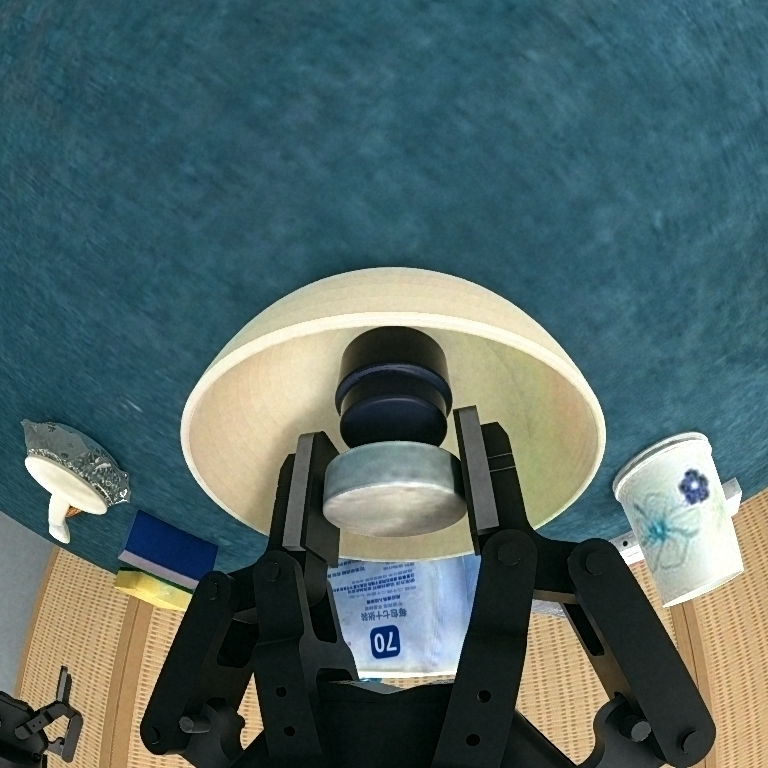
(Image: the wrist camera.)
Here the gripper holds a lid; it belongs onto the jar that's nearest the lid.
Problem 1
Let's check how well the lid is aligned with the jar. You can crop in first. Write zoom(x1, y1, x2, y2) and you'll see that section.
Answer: zoom(240, 320, 430, 510)
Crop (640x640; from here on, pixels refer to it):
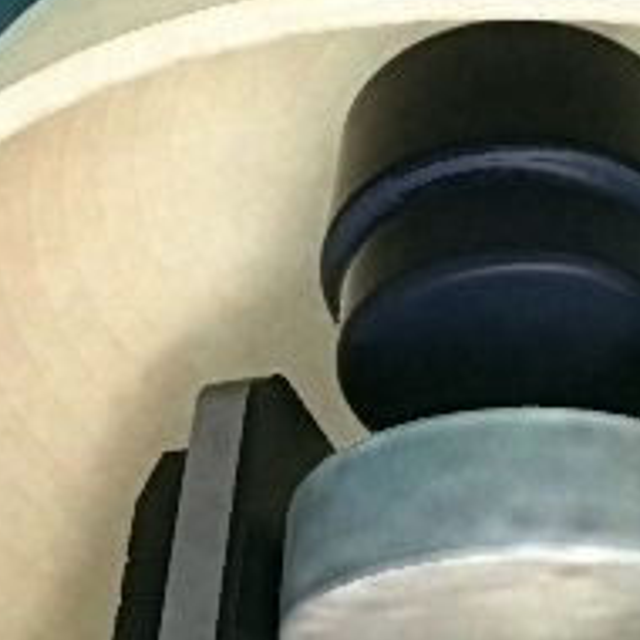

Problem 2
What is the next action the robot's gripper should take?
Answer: Swing the lid's tail end 4° closer to the camera, pivoting on its leading end. Then slide it straight on.

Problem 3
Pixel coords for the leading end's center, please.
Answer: (521, 527)

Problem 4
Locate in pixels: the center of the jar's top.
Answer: (516, 389)

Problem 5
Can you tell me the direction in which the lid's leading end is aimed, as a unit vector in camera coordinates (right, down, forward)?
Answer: [-0.01, -0.75, 0.66]

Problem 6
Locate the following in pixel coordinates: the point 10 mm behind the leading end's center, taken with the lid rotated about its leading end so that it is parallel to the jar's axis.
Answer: (520, 630)

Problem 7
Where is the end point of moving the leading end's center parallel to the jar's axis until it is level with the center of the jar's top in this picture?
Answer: (522, 387)
